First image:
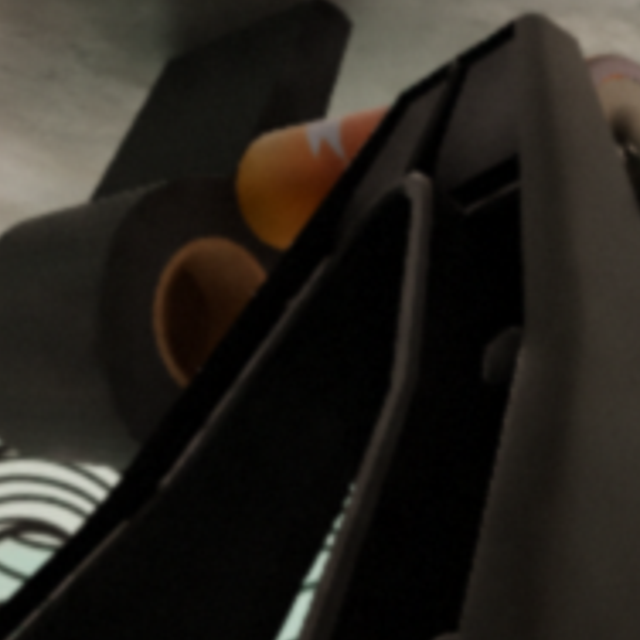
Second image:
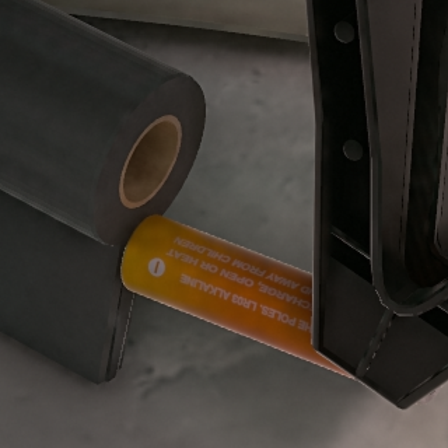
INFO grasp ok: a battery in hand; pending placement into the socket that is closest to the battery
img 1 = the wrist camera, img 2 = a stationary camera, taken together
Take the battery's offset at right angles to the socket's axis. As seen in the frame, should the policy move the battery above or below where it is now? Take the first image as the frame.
Below
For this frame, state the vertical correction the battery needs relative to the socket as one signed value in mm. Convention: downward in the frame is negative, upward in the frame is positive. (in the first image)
-9.5 mm
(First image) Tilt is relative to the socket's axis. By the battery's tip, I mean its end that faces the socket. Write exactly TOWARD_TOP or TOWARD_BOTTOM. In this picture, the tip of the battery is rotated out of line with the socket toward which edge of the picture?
TOWARD_TOP
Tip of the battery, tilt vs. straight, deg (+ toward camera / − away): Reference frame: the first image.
-6°
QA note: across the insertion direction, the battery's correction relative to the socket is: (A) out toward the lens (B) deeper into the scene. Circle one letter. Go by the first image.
A
